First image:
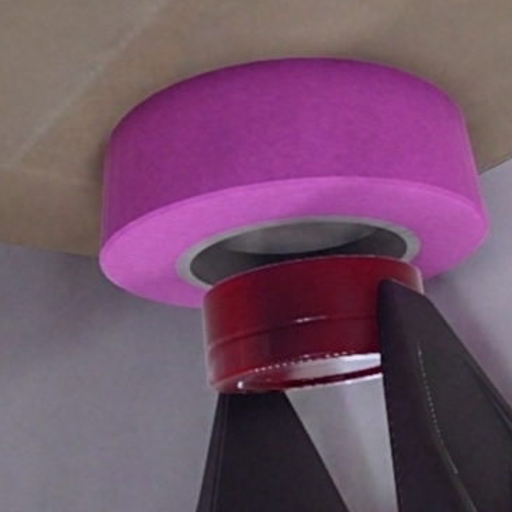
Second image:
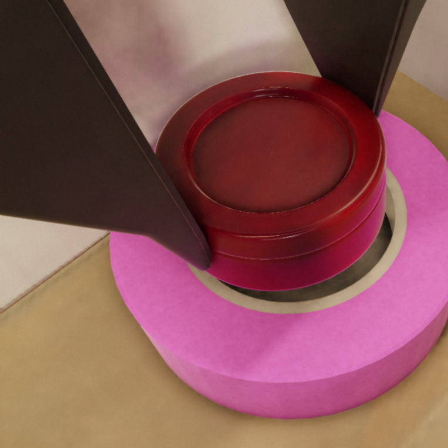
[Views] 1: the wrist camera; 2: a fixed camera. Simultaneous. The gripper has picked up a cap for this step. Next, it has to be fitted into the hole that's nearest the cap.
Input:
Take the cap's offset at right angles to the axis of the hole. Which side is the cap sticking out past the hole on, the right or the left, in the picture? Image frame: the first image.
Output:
right
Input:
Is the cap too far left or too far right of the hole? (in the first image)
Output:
right
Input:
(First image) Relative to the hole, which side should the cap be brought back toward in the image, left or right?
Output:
Left
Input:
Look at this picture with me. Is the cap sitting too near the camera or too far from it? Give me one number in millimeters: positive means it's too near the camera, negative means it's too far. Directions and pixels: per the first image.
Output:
+2.4 mm
